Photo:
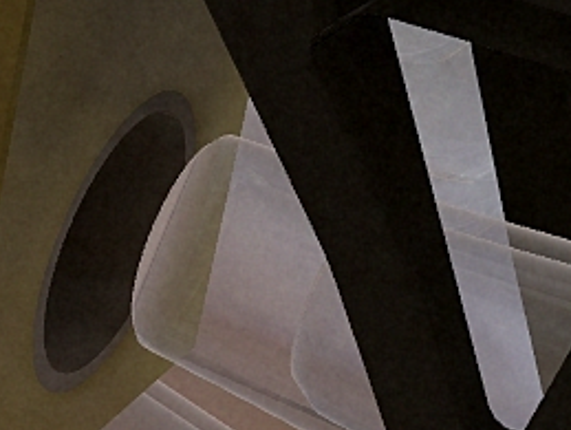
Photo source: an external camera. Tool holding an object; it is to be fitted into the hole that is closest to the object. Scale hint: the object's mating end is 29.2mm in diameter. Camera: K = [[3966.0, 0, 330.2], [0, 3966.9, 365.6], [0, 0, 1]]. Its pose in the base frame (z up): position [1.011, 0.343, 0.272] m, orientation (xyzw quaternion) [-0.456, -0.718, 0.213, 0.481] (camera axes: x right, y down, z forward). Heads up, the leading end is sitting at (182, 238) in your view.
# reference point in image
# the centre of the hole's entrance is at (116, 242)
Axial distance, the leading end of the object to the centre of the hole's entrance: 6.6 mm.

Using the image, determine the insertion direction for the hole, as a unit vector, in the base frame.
[-0.31, -0.91, -0.28]
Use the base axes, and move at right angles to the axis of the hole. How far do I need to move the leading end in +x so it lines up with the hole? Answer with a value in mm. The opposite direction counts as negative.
+1.6
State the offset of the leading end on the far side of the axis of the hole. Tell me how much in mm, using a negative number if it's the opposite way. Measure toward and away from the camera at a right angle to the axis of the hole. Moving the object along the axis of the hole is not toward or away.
+0.2
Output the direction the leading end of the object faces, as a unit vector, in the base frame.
[-0.29, -0.92, -0.27]
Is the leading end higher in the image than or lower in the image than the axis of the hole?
Higher
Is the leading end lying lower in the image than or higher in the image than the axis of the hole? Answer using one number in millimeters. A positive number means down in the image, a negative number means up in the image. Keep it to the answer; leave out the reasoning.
-3.2
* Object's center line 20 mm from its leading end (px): (350, 309)
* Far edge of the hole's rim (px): (158, 260)
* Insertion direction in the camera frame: [-0.88, -0.38, 0.27]
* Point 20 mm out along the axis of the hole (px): (281, 313)
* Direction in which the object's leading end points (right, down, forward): [-0.89, -0.38, 0.25]
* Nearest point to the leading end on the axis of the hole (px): (170, 266)
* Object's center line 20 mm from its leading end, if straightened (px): (349, 309)
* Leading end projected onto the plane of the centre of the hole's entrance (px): (128, 215)
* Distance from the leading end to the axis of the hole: 3.2 mm
